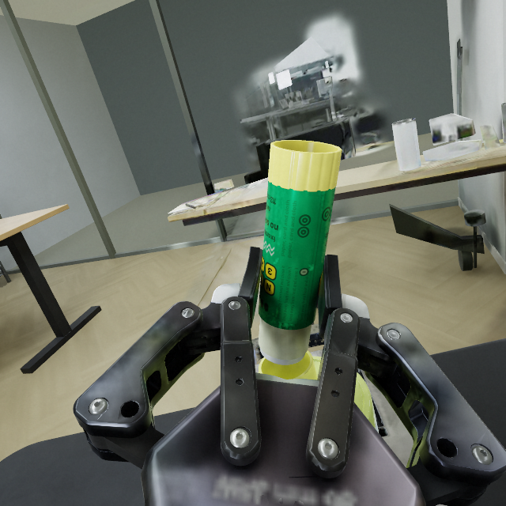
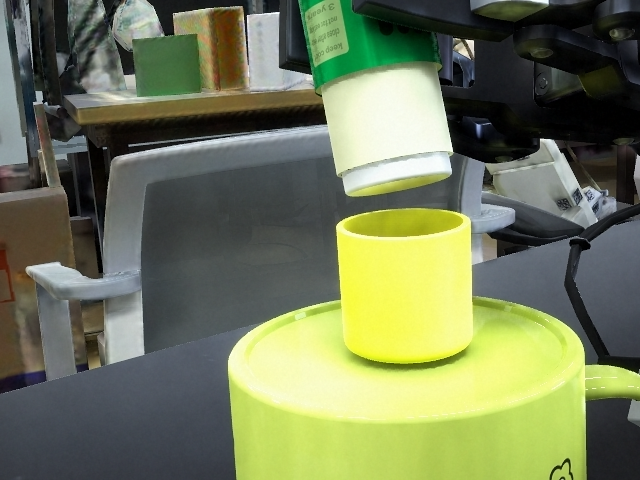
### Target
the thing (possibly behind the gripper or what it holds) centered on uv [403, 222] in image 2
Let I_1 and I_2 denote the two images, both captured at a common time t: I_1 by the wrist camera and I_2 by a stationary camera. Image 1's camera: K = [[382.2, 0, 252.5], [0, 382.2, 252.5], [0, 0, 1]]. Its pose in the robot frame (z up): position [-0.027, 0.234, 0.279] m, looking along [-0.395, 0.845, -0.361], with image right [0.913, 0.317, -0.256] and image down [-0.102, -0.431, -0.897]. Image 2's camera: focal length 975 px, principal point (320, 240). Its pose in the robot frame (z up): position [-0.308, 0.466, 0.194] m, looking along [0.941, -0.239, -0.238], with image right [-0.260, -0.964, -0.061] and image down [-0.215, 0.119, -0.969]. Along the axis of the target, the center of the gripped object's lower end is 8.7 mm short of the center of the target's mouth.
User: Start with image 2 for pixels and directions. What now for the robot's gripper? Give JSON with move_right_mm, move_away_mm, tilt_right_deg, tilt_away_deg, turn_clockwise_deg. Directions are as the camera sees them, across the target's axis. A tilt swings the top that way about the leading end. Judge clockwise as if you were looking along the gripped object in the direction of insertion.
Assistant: {"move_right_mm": 0.6, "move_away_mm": 0.0, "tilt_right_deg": 8, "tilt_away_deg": -17, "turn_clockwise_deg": 0}
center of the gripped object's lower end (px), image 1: (282, 350)
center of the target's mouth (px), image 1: (285, 363)
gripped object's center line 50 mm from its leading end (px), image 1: (291, 269)
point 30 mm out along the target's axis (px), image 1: (272, 318)
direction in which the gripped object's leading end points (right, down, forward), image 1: [-0.06, 0.90, 0.43]
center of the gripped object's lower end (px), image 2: (398, 186)
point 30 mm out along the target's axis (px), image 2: (397, 92)
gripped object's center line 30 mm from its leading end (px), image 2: (374, 58)
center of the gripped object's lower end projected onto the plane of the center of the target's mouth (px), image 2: (400, 222)
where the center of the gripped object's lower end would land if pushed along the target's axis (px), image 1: (286, 362)
